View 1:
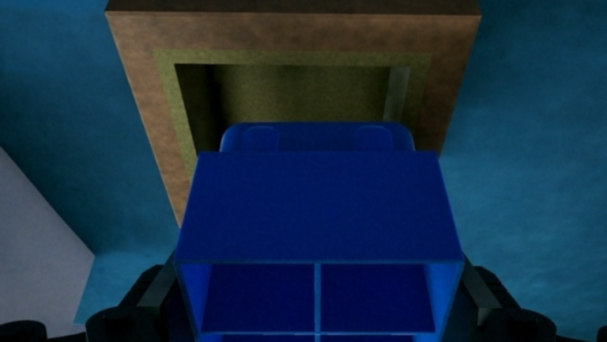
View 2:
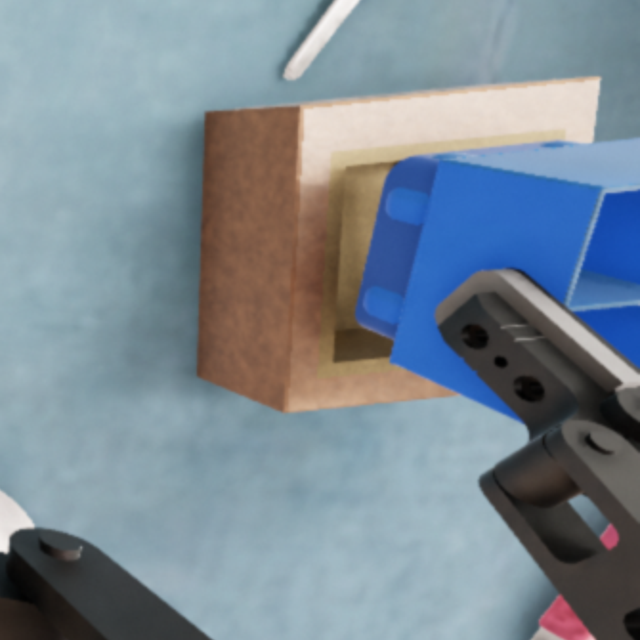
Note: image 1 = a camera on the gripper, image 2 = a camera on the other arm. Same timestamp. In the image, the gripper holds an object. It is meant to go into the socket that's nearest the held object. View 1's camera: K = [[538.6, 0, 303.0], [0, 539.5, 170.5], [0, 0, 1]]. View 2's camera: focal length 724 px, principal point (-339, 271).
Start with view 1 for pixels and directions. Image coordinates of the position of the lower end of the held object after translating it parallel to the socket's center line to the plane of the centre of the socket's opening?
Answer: (317, 161)
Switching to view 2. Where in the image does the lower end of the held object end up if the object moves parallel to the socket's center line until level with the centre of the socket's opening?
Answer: (417, 233)
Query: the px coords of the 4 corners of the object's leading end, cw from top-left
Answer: (388, 157), (581, 137), (526, 312), (349, 330)
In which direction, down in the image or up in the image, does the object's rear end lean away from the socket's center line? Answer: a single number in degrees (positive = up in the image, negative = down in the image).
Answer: -9.3
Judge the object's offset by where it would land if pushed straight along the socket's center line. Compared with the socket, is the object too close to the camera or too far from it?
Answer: Too close
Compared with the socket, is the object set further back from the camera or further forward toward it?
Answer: Further forward
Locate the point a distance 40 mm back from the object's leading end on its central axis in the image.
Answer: (619, 280)
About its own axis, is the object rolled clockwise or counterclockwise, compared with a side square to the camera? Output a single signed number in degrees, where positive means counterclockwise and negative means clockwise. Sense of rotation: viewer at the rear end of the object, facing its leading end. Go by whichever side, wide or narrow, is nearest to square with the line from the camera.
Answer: 20.3
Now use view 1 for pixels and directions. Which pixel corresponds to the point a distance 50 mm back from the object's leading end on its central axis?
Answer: (318, 324)
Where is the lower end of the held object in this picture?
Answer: (316, 191)
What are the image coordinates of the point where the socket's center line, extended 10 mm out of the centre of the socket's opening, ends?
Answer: (292, 167)
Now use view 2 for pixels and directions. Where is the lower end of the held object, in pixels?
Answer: (460, 238)
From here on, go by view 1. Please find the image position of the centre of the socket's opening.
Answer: (294, 143)
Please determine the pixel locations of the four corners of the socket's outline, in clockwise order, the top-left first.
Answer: (173, 63), (411, 66), (384, 204), (208, 200)
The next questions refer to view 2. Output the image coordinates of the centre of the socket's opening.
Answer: (438, 257)
